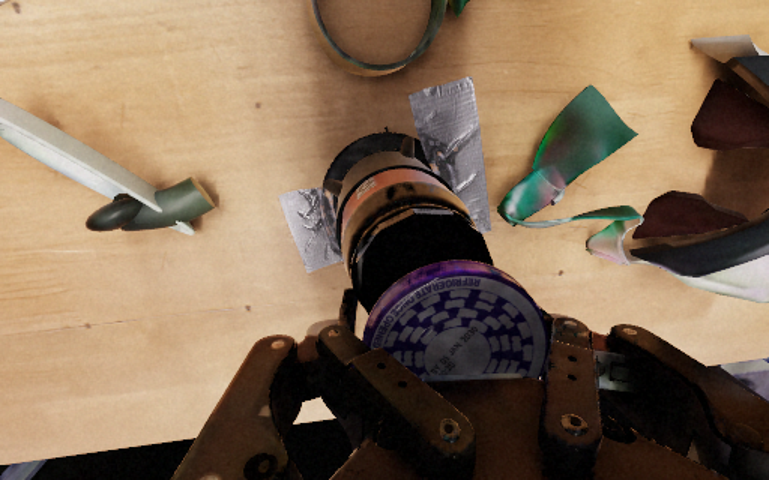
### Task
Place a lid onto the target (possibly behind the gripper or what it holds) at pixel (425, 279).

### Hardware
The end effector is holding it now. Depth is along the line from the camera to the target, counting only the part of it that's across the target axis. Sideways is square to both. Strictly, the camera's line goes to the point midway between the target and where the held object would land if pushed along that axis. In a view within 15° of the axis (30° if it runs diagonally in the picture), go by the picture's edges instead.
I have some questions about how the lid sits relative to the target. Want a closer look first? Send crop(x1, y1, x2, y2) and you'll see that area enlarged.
crop(270, 0, 660, 390)
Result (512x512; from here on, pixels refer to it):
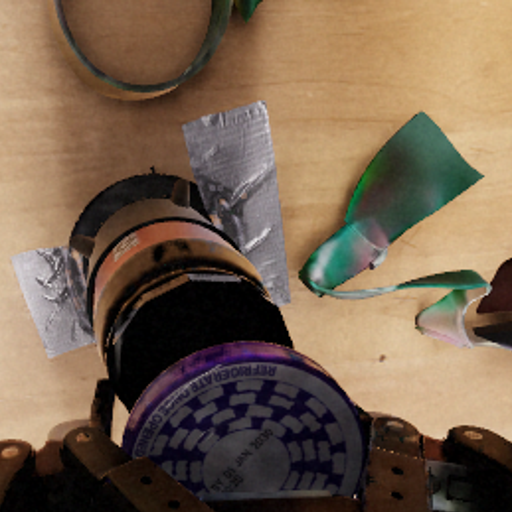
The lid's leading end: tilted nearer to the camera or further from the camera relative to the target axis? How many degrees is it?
further, 6°
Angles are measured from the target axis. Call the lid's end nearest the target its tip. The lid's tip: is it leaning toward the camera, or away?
away
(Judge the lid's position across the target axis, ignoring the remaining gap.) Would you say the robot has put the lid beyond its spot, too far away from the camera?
Yes
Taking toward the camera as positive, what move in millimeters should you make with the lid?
15.8 mm
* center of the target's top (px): [204, 367]
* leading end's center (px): [238, 450]
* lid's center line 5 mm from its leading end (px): [243, 461]
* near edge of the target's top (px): [168, 288]
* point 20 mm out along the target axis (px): [220, 402]
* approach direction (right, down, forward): [-0.10, -0.37, 0.92]
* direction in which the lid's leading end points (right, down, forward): [-0.06, -0.27, 0.96]
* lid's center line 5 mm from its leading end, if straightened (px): [243, 463]
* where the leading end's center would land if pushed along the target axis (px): [218, 405]
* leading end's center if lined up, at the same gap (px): [222, 408]
